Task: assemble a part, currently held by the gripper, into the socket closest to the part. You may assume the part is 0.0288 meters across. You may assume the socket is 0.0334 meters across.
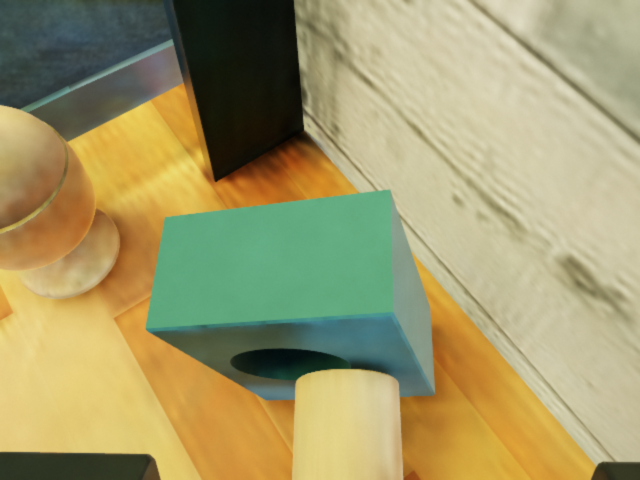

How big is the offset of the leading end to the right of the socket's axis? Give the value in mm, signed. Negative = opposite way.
15.9
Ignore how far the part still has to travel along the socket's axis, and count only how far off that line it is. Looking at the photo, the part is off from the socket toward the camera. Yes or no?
No
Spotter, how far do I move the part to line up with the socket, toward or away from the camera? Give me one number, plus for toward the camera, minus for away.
+4.2 mm
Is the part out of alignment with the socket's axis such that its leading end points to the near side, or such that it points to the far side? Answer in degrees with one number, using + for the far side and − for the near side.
1
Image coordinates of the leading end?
(347, 382)
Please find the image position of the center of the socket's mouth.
(290, 365)
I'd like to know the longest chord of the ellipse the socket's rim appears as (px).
121 px
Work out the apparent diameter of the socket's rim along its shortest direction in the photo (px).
31 px
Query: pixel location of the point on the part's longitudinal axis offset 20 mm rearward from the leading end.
(347, 457)
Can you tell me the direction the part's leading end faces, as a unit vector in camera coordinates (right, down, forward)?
[0.02, -0.88, 0.47]
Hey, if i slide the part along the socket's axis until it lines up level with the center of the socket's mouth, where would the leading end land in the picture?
(347, 371)
